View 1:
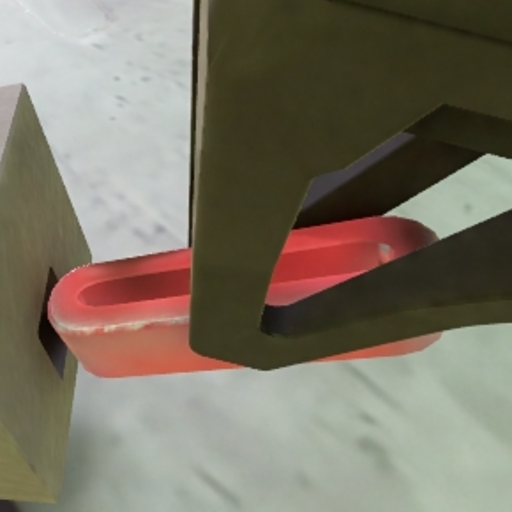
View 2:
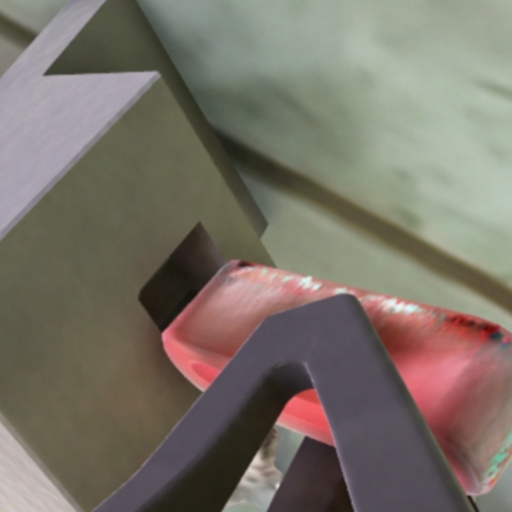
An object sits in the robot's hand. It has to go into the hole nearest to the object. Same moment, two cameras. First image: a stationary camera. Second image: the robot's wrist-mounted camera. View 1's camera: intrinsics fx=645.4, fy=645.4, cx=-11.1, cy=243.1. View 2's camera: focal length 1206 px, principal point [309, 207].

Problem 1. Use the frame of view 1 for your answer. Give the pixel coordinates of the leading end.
[62, 324]

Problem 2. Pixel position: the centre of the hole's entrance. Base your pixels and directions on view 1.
[56, 322]

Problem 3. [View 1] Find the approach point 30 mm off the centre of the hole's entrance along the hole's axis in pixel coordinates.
[203, 317]

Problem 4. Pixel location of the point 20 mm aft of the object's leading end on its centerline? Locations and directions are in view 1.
[159, 312]

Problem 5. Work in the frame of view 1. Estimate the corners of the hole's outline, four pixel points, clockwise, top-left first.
[50, 263], [72, 311], [62, 381], [37, 335]

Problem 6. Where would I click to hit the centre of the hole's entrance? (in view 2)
[194, 296]

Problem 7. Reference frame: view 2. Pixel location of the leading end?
[201, 324]

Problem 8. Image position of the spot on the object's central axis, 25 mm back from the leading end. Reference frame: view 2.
[301, 355]

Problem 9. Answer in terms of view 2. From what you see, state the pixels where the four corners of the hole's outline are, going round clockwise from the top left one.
[199, 220], [248, 297], [189, 372], [135, 295]

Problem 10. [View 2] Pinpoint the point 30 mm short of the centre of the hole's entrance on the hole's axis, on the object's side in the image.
[329, 316]

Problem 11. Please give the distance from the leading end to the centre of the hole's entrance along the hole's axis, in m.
0.0027

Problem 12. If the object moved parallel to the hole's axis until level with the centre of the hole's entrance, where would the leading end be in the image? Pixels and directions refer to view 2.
[190, 322]

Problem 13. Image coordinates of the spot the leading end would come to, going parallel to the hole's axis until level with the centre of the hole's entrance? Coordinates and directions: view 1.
[49, 324]

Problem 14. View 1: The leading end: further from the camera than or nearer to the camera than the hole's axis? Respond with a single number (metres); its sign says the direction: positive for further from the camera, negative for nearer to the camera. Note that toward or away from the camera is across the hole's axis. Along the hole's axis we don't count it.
-0.0043

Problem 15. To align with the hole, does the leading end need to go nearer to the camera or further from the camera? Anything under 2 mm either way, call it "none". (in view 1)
further

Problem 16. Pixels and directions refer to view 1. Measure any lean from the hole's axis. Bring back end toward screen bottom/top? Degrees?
Toward screen bottom, 5°

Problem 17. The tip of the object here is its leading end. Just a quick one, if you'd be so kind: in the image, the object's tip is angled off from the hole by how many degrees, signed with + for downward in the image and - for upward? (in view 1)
+5°

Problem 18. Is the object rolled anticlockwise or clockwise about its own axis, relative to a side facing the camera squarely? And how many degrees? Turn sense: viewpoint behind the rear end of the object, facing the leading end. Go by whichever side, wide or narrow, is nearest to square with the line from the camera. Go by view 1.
35° clockwise

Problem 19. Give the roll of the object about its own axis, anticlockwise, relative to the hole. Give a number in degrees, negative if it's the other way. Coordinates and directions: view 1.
1

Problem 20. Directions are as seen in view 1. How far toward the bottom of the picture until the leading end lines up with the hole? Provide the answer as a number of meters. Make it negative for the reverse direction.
-0.0004

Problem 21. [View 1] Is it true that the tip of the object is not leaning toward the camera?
Yes

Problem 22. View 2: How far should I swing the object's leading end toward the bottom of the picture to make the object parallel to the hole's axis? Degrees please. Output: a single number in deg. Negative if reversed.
5
